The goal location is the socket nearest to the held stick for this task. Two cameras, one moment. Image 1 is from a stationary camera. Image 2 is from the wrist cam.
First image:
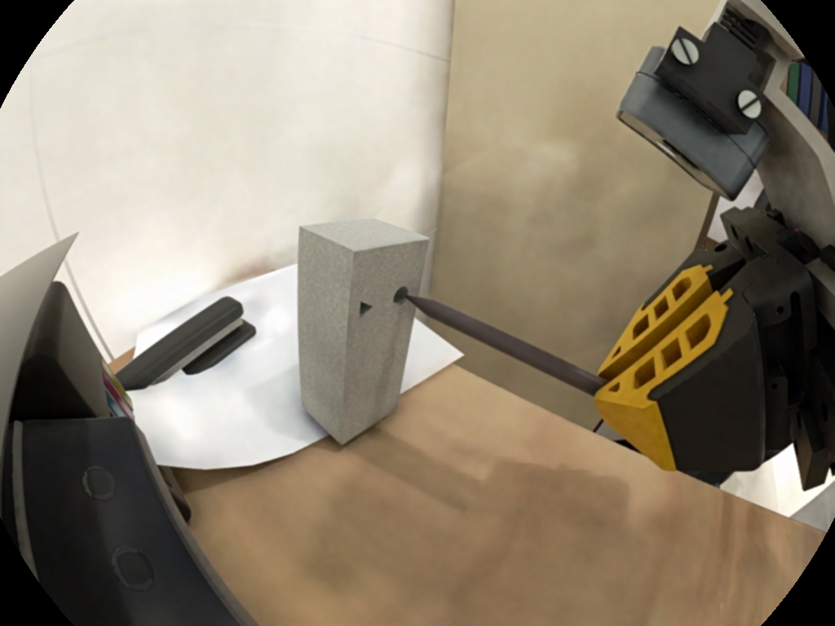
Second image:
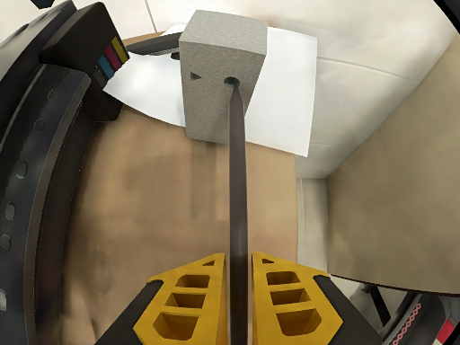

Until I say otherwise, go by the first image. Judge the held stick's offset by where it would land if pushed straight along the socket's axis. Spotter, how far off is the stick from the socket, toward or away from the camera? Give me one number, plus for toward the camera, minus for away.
-2.1 mm
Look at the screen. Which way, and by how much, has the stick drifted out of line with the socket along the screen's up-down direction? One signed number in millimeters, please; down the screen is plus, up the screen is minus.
-1.1 mm
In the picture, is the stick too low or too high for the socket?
It's too high in the picture.
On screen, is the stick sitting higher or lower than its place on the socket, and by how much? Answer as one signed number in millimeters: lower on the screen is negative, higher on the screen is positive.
+1.1 mm
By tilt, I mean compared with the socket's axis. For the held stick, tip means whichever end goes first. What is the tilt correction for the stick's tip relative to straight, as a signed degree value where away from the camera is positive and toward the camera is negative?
+8°
